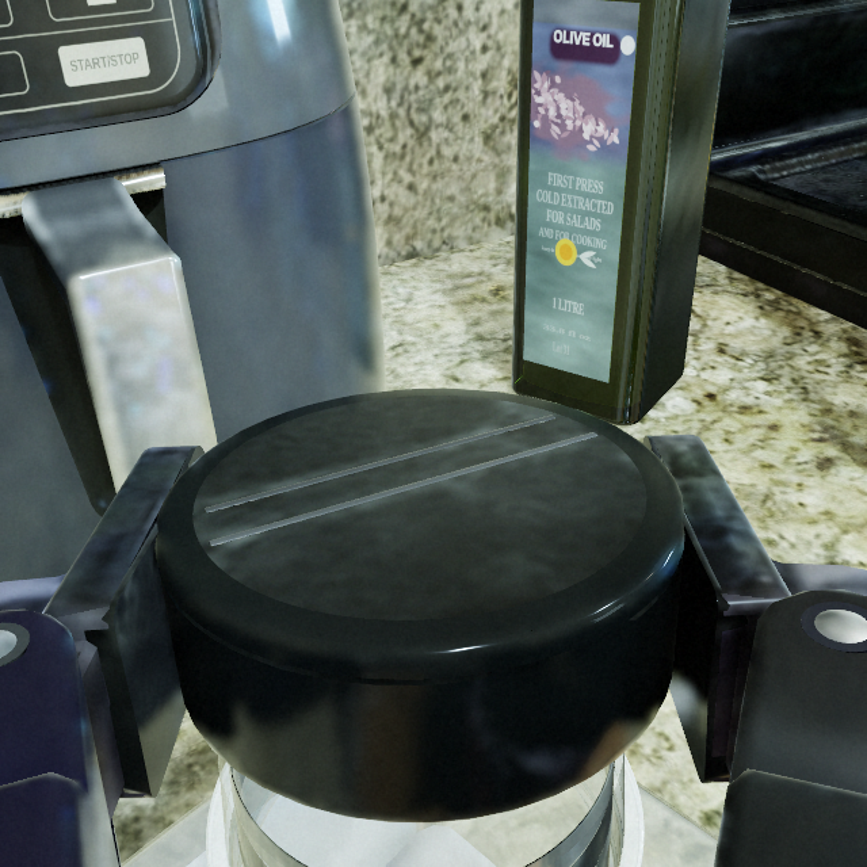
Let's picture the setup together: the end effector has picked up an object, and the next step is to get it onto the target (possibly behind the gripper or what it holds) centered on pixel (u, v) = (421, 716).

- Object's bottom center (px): (426, 635)
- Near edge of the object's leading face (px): (435, 827)
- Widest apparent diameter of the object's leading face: 492 px
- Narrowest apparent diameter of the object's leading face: 313 px
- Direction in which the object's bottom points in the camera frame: [0.03, 0.90, 0.44]
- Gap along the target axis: 13 mm
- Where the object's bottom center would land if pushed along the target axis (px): (429, 715)
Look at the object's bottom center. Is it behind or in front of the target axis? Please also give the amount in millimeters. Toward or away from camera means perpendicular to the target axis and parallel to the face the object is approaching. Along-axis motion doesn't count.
0 mm
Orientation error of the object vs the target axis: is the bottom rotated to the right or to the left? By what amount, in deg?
0°
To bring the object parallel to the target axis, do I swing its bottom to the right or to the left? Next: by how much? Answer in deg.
0°
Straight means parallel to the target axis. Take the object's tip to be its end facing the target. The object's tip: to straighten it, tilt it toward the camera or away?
Away, by 6°.
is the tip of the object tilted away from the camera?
no
